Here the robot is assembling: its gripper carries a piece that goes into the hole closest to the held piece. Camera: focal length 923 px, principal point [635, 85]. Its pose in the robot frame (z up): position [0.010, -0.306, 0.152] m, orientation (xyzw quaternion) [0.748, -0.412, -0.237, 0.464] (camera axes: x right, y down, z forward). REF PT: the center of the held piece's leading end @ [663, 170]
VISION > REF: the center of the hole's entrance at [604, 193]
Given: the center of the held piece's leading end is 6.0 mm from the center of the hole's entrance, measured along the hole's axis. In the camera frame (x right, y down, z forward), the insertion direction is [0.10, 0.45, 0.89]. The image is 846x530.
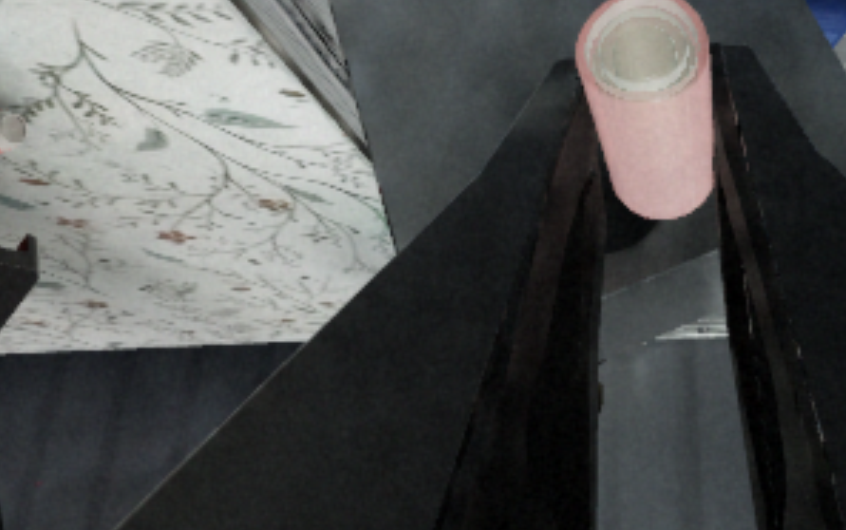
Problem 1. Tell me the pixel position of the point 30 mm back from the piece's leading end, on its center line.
[646, 66]
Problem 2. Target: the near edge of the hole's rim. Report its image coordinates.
[619, 251]
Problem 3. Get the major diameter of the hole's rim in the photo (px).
124 px
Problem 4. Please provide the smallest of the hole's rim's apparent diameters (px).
115 px
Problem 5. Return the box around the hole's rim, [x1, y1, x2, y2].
[543, 137, 665, 253]
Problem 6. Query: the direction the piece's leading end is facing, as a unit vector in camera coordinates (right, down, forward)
[0.09, 0.48, 0.87]
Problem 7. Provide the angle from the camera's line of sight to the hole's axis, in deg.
22°
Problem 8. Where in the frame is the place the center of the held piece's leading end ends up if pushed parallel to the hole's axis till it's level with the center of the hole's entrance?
[666, 185]
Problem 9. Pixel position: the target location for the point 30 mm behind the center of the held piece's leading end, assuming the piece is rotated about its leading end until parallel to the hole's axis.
[643, 72]
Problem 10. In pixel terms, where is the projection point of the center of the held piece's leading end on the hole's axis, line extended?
[598, 179]
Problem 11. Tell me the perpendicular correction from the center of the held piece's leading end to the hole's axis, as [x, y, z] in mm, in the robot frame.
[-5.9, 7.2, 0.7]
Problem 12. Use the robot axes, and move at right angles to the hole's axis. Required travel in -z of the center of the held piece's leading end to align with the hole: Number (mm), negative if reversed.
-0.7
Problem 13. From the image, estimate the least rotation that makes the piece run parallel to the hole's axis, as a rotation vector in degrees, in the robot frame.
[1, -1, 1]
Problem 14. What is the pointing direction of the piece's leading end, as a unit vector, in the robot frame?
[-0.78, -0.62, 0.03]
